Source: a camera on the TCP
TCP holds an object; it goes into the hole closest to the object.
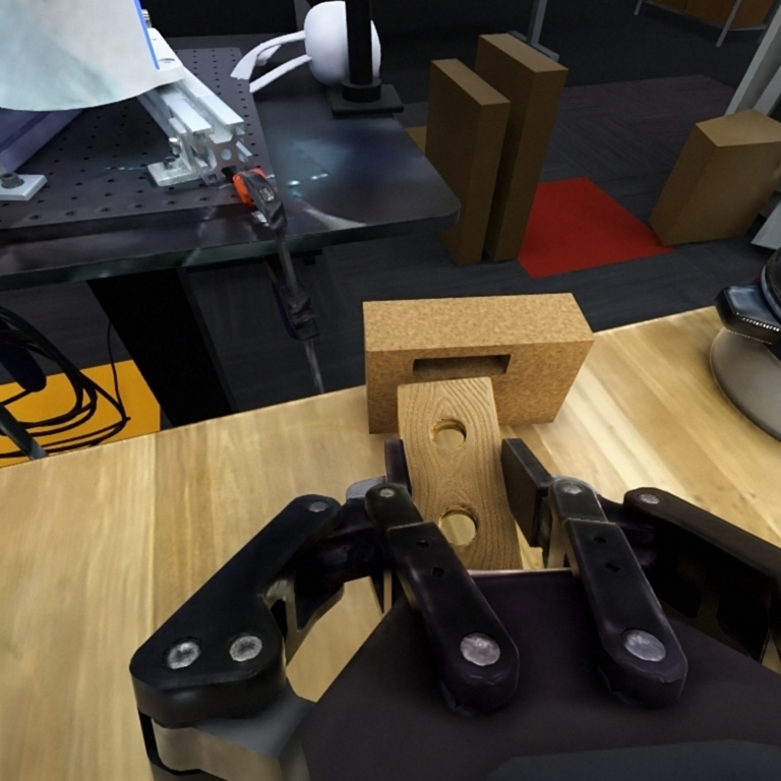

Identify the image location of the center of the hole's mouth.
(461, 367)
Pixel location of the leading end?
(443, 385)
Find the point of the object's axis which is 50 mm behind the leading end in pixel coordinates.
(454, 495)
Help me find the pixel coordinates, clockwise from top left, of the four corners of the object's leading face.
(396, 383), (490, 374), (489, 386), (399, 394)
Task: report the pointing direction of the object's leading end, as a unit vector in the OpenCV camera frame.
[-0.02, -0.83, 0.56]
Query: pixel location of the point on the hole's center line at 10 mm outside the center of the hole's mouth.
(465, 383)
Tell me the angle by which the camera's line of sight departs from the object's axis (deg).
56°
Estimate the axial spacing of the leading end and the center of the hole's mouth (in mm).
14.7 mm
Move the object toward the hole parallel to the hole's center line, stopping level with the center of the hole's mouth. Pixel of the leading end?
(438, 360)
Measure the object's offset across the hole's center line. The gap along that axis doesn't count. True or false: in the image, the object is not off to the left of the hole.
False
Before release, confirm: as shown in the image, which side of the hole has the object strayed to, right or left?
Left
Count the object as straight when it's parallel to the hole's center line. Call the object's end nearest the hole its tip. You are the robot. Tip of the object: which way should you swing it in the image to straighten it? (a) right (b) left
b
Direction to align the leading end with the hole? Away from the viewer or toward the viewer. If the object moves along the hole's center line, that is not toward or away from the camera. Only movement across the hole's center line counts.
away
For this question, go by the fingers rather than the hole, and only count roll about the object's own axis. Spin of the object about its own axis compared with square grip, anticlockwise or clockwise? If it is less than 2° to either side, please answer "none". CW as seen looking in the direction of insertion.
anticlockwise
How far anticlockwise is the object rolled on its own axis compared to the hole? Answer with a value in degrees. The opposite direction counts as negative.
9
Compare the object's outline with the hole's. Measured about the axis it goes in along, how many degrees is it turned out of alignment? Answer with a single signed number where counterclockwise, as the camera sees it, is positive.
+9 degrees
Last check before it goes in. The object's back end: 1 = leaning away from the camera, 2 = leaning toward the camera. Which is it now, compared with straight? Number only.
1
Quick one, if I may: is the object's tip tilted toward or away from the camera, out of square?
Toward
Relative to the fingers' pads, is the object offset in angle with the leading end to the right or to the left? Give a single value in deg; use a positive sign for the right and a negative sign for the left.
1
